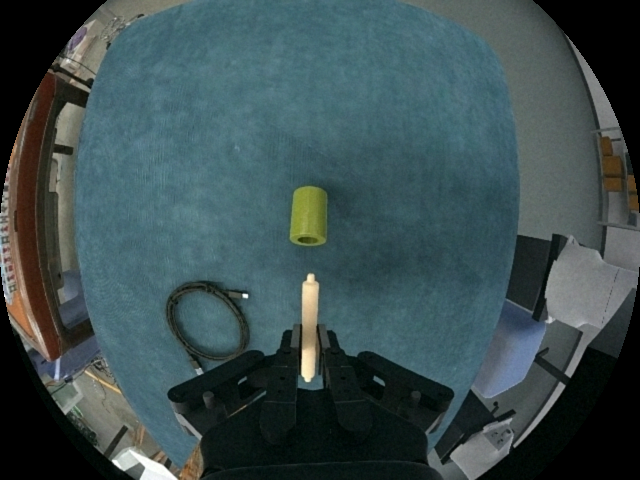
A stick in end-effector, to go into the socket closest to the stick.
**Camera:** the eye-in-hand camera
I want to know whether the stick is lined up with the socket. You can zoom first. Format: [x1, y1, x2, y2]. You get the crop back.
[240, 220, 360, 340]
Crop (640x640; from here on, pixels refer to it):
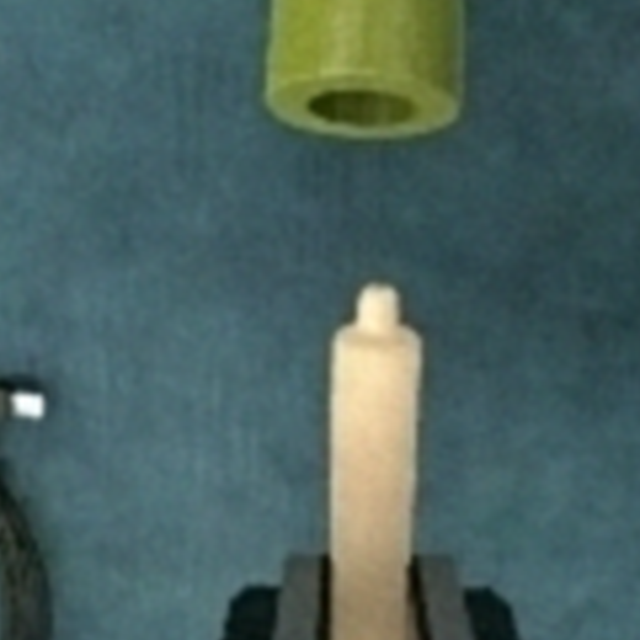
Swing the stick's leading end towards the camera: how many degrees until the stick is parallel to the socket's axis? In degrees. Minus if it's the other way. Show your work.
If it were straight, the stick would be seen about 80° from end-on
It's seen about 109° from end-on
Its back end leans 109 - 80 = 29° further from the camera, so its leading end points nearer to the camera
Answer: -29
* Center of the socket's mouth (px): [363, 108]
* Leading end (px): [378, 289]
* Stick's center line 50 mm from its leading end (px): [368, 618]
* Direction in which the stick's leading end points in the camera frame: [0.05, -0.98, -0.17]
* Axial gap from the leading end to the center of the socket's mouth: 25.6 mm
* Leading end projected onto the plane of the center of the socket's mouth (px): [386, 96]
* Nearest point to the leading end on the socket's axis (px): [354, 295]
